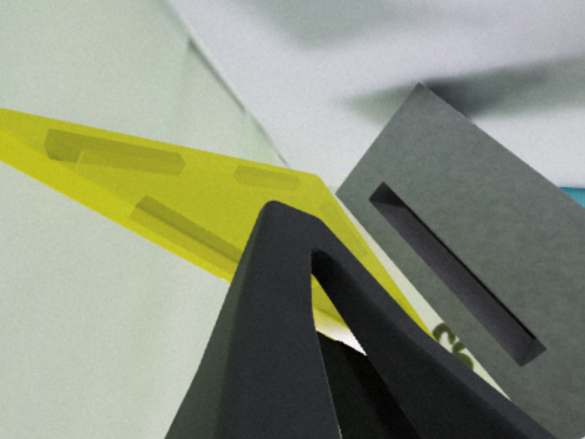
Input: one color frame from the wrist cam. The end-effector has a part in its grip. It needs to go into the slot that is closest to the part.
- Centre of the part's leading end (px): (378, 273)
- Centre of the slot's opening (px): (443, 262)
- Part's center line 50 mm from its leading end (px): (222, 313)
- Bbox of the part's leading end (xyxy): [308, 174, 472, 398]
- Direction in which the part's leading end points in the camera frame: [0.55, -0.02, 0.83]
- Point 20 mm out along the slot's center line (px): (419, 265)
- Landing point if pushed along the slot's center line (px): (421, 267)
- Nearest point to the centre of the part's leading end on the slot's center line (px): (404, 267)
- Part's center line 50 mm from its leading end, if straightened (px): (215, 296)

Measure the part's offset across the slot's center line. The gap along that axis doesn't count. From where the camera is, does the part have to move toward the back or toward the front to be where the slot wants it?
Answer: front

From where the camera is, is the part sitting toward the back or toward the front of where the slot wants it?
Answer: back

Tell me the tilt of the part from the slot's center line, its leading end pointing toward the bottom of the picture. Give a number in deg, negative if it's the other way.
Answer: -3.1

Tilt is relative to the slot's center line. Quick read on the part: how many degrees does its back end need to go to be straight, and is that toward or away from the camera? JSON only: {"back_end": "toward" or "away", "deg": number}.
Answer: {"back_end": "away", "deg": 1.7}

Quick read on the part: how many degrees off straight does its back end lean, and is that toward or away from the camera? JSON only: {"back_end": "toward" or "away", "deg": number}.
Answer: {"back_end": "toward", "deg": 1.7}

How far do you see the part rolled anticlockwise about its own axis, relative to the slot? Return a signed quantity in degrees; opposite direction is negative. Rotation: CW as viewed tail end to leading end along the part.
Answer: -6.1

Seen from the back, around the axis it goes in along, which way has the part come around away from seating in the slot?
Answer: Clockwise
